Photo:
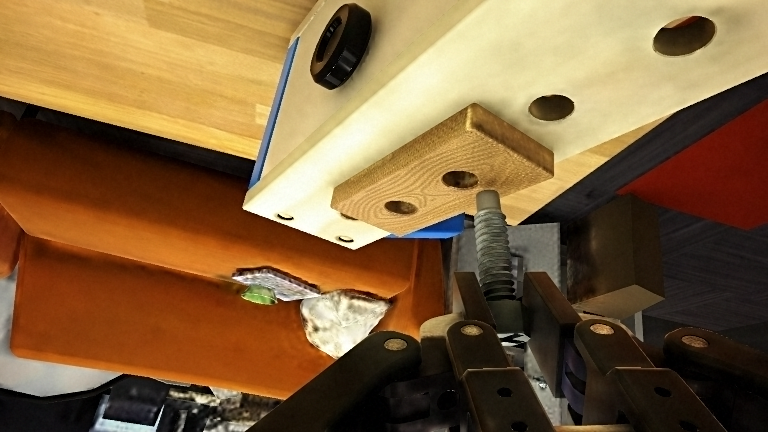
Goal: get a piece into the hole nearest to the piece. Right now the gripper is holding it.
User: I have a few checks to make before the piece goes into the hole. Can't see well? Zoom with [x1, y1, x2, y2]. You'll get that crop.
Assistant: [410, 150, 580, 320]
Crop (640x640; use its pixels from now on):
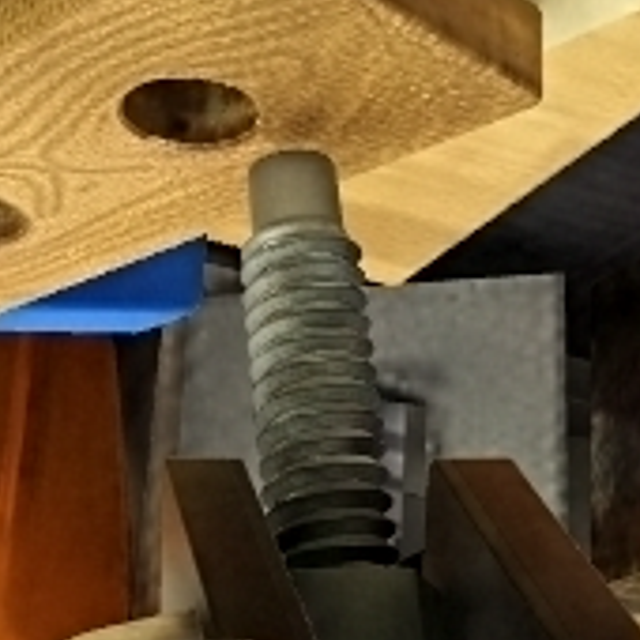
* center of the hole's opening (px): (189, 115)
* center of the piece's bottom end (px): (290, 168)
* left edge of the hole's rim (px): (121, 110)
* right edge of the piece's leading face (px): (335, 165)
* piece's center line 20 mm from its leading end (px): (311, 359)
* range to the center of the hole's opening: 18.6 cm
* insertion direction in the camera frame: [0.14, -0.90, 0.41]
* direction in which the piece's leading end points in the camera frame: [0.00, -0.89, 0.46]
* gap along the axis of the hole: 4.4 mm
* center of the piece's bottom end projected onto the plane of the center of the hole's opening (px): (293, 127)

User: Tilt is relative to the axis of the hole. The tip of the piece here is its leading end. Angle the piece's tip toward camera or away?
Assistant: toward

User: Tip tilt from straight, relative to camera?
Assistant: 2° away from the camera.

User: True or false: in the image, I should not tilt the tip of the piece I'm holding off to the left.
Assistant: True

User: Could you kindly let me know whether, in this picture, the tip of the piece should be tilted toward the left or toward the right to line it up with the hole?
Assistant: The tip should be tilted toward the right.
